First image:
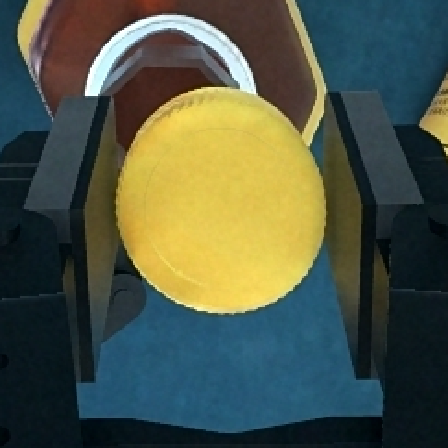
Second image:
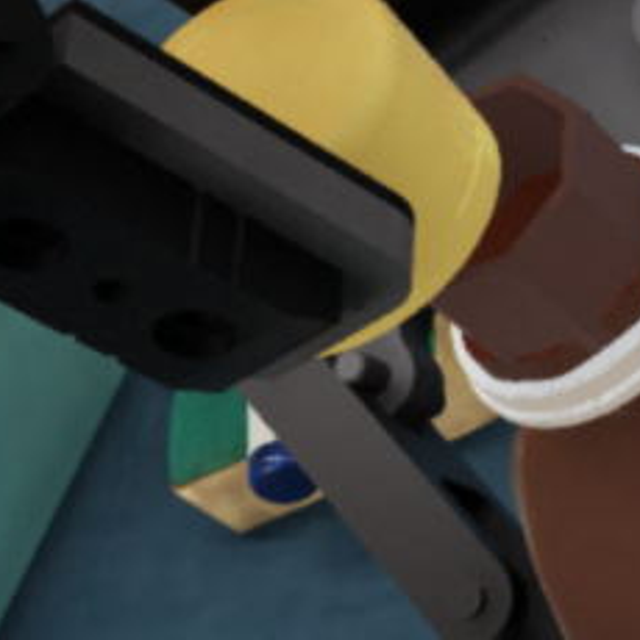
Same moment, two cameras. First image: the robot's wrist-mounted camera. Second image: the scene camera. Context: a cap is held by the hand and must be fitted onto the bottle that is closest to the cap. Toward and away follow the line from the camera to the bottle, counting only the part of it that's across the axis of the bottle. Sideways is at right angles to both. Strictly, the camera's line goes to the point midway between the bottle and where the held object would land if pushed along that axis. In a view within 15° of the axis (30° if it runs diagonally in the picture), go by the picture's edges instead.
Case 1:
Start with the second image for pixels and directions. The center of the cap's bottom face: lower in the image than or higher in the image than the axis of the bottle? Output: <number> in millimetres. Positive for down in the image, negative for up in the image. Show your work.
Leading end at (356,224), bottle at (472,180)
Gap along the axis ≈ 8.7 mm
Pushed straight on, it lands at (412,272)
Its miss has a component of 107.8 px down in the image
Scale that way ≈ 10.78 px/mm
Offset = 107.8 / 10.78 = 10.0 mm
Answer: 10.0
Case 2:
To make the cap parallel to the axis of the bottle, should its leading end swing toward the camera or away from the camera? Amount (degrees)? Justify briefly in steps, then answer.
If it were straight, the cap would be seen about 52° from end-on
It's seen about 48° from end-on
Its rear end leans 52 - 48 = 4° toward the camera, so its leading end points away from the camera
Answer: toward, 4°
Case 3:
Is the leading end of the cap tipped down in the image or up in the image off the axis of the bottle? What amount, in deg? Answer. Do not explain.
down, 5°
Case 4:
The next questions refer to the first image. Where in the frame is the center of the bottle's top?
(168,131)
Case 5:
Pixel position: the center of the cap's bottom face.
(222,185)
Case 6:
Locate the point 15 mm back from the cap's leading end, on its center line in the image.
(224,202)
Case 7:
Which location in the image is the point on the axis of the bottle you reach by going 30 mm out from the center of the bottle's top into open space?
(162,182)
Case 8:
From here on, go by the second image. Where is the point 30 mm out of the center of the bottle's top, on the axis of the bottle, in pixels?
(274,0)
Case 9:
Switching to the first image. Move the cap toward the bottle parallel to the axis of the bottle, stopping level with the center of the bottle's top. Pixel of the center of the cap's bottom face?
(221,170)
